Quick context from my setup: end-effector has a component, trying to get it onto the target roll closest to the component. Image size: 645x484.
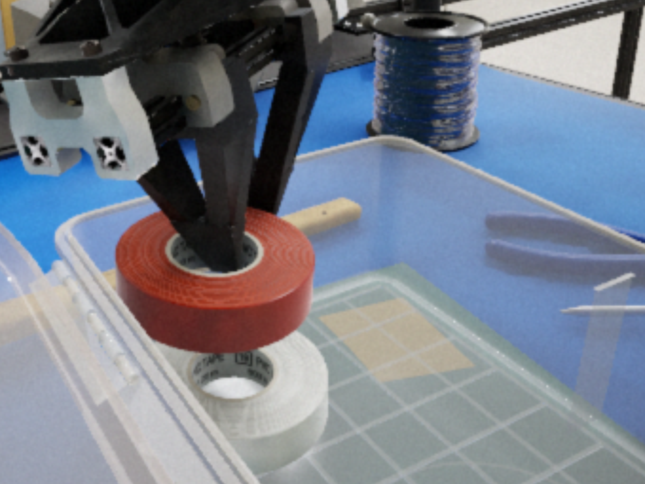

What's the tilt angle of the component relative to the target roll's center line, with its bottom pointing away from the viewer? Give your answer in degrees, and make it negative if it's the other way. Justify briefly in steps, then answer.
Bottom at (213, 291)
10 mm back along its center line: (214, 268)
If it were straight, that would be at (212, 267)
The difference has a component of 0.3 px toward the viewer
At about 1.45 px/mm, that's 0.3 / 1.45 = 0.2 mm
Its back end leans asin(0.2 / 10) = 1° that way, so its bottom points away from the viewer
Final answer: 1
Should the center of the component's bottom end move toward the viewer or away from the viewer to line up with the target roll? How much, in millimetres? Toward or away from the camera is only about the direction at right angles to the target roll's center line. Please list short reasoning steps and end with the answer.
Bottom at (213, 291), target roll at (232, 369)
Gap along the axis ≈ 35.5 mm
Pushed straight on, it lands at (217, 368)
Its miss has a component of 1.1 px away from the viewer
Scale that way ≈ 1.69 px/mm
Offset = 1.1 / 1.69 = 0.7 mm
Final answer: toward, 0.7 mm
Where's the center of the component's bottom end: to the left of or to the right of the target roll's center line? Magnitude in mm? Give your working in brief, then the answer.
Bottom at (213, 291), target roll at (232, 369)
Gap along the axis ≈ 35.5 mm
Pushed straight on, it lands at (217, 368)
Its miss has a component of 15.5 px to the left
Scale that way ≈ 2.57 px/mm
Offset = 15.5 / 2.57 = 6.0 mm
Final answer: left, 6.0 mm
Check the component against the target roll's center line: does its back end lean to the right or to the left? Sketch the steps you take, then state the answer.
Bottom at (213, 291)
10 mm back along its center line: (214, 268)
If it were straight, that would be at (212, 267)
The difference has a component of 1.4 px to the right
At about 2.71 px/mm, that's 1.4 / 2.71 = 0.5 mm
Its back end leans asin(0.5 / 10) = 3° that way, so its bottom points to the left
Final answer: right
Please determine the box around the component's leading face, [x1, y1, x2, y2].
[116, 240, 311, 354]
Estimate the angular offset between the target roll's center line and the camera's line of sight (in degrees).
51°
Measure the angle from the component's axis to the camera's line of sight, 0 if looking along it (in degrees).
56°
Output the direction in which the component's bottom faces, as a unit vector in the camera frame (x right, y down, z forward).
[0.01, 0.93, 0.37]
